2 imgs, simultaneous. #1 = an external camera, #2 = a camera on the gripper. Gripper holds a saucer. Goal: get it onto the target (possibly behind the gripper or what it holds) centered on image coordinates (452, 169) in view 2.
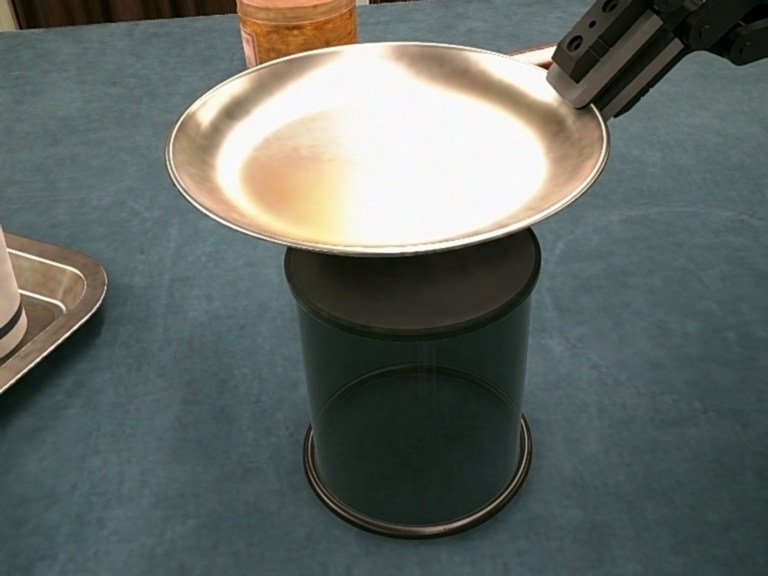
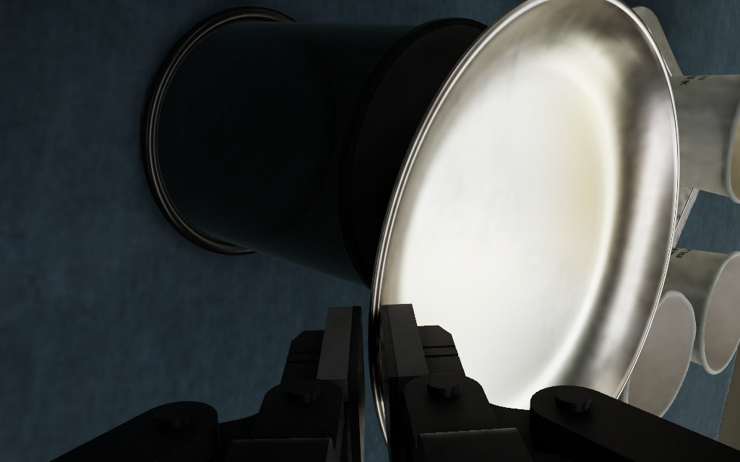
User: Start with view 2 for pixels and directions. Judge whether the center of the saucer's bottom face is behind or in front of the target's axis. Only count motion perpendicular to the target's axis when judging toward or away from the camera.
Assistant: behind
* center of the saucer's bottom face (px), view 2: [517, 251]
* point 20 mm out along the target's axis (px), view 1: [409, 197]
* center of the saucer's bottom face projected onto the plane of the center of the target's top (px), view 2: [454, 234]
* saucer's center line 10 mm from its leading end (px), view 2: [548, 260]

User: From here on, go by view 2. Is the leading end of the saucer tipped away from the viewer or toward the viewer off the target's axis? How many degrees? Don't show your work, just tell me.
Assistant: 1 degree away
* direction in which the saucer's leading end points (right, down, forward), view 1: [0.04, 0.79, 0.61]
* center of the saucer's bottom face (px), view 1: [387, 162]
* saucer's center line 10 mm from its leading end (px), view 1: [386, 135]
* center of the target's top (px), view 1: [411, 249]
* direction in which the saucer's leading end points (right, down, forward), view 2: [-0.70, -0.21, 0.68]
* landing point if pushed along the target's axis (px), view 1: [390, 219]
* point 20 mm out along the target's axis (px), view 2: [510, 181]

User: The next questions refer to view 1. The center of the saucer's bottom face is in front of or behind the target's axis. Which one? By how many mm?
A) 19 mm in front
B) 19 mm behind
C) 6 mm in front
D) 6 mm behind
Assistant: B

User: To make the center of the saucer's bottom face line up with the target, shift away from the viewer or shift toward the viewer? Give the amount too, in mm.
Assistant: 19 mm toward

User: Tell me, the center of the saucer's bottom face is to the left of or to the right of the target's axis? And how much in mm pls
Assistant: 7 mm left

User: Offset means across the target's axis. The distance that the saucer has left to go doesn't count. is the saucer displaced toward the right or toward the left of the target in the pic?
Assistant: toward the left
